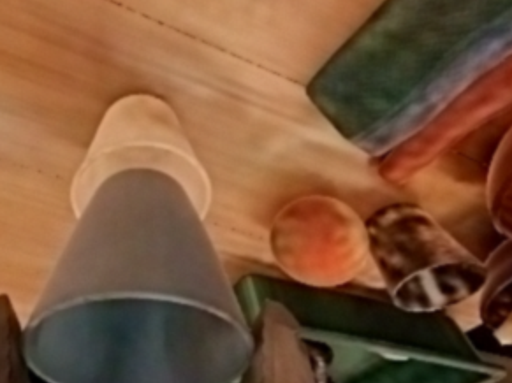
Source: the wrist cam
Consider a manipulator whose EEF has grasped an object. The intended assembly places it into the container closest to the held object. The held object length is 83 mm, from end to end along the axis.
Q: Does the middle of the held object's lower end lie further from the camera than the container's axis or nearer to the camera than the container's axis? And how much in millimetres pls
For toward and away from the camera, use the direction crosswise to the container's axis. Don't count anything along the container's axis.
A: nearer, 28.1 mm
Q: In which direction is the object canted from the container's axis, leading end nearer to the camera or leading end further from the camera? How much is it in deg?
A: nearer, 0.4°
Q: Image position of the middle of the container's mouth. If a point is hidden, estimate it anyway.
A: (140,202)
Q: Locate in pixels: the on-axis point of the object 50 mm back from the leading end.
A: (138,283)
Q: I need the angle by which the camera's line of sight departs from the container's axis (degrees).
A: 41.7°
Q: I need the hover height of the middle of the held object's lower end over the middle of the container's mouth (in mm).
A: 32.5 mm
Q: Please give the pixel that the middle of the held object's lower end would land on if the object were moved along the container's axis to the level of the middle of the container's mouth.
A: (140,166)
